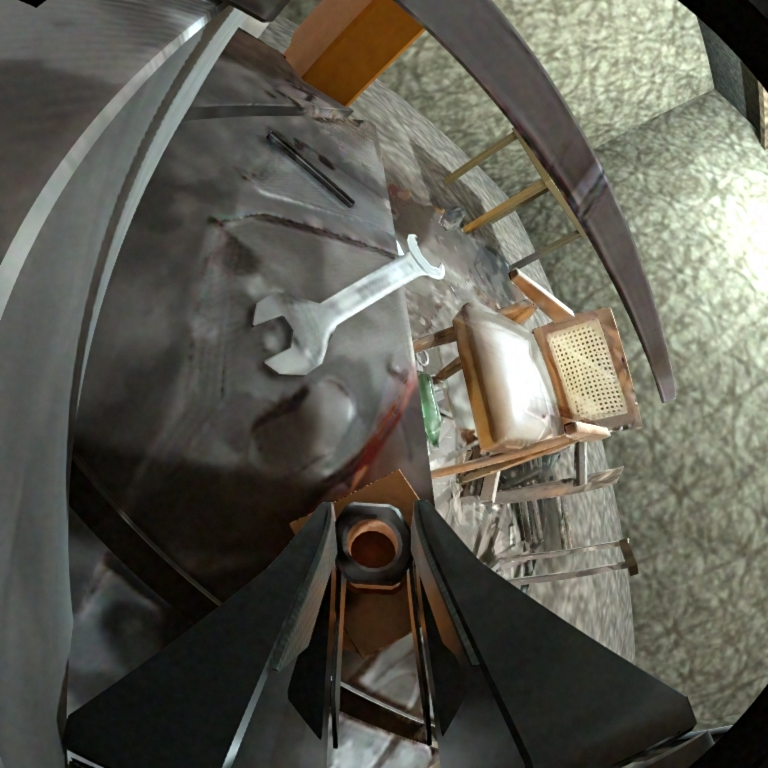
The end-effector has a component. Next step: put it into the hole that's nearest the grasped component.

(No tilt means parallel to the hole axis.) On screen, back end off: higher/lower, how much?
Lower, 3°
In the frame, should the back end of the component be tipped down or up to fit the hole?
up
